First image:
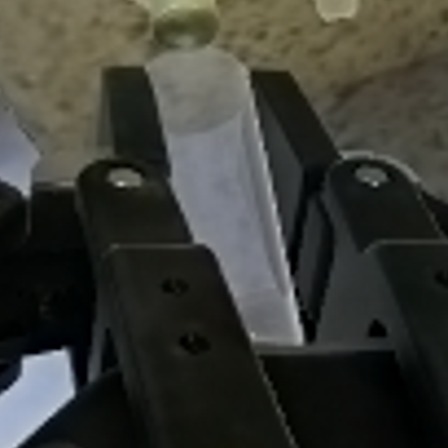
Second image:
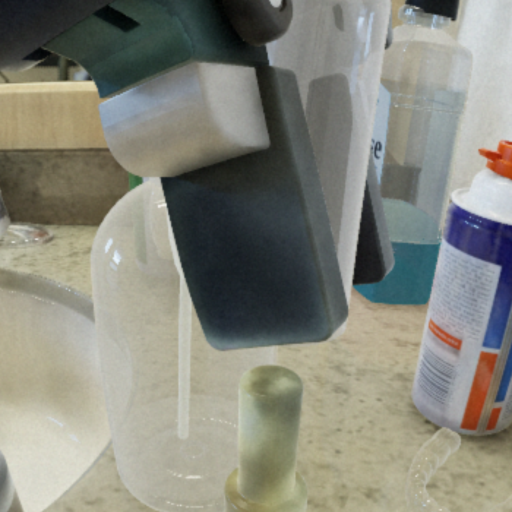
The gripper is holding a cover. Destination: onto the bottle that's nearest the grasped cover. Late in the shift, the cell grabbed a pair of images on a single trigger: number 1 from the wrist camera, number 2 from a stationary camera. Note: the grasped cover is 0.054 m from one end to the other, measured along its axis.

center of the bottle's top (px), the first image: (185, 31)
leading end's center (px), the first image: (189, 92)
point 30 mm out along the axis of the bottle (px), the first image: (196, 159)
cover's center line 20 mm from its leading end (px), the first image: (204, 181)
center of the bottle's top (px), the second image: (271, 380)
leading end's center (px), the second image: (285, 317)
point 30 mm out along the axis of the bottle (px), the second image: (281, 222)
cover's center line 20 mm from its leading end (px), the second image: (295, 202)
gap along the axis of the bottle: 13 mm
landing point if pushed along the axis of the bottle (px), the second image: (281, 382)
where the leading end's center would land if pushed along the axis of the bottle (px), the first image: (185, 39)

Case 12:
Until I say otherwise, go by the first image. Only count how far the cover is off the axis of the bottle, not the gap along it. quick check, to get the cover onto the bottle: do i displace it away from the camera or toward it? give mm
toward the camera, 2 mm

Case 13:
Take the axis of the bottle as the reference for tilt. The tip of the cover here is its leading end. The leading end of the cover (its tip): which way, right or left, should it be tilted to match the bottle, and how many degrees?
Right, 3.5°

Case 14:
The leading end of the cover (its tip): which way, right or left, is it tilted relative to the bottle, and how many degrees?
Left, 3.5°

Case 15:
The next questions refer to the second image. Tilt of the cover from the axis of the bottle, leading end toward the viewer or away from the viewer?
toward

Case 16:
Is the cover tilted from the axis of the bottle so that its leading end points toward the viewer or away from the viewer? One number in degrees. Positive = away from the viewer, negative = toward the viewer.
-3.7
